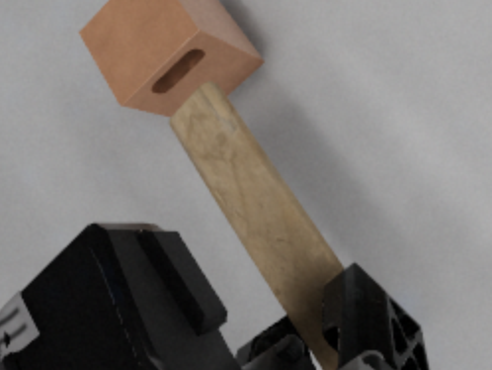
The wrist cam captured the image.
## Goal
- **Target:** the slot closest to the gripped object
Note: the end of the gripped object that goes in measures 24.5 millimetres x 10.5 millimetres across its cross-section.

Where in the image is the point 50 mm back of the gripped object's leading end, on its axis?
(261, 210)
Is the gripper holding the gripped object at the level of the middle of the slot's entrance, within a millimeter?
No
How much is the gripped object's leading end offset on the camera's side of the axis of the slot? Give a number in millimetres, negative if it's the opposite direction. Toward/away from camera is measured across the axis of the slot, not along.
5
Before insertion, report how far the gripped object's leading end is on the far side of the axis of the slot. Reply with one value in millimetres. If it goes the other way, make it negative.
-5
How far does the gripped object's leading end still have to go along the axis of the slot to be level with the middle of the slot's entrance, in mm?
18 mm
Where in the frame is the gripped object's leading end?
(192, 103)
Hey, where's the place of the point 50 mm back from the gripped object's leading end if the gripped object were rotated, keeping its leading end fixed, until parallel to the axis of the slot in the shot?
(265, 212)
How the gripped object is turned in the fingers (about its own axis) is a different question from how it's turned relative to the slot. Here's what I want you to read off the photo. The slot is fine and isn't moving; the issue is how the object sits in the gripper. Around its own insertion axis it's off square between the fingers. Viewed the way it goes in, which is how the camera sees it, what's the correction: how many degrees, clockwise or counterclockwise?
6 degrees clockwise
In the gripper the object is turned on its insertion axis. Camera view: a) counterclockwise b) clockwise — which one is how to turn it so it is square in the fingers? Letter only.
b
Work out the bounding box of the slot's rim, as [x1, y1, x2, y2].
[151, 48, 204, 93]
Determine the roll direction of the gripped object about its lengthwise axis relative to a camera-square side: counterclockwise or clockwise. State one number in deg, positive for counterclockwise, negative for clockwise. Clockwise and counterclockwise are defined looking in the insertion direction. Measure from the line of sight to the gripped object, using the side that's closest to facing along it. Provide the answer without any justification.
27
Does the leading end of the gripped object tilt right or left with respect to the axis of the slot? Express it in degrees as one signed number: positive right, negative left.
1
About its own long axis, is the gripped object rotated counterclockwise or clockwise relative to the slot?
Counterclockwise
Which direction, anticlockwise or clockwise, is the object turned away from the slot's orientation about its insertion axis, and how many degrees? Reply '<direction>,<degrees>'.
anticlockwise,6
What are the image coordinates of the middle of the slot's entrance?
(178, 71)
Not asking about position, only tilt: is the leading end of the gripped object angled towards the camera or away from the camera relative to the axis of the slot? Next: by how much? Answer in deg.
Away, 5°
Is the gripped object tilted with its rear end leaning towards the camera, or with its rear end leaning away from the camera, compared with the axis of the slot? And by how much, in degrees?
Towards, 5°
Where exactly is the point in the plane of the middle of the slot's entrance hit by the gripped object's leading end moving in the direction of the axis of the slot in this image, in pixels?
(170, 68)
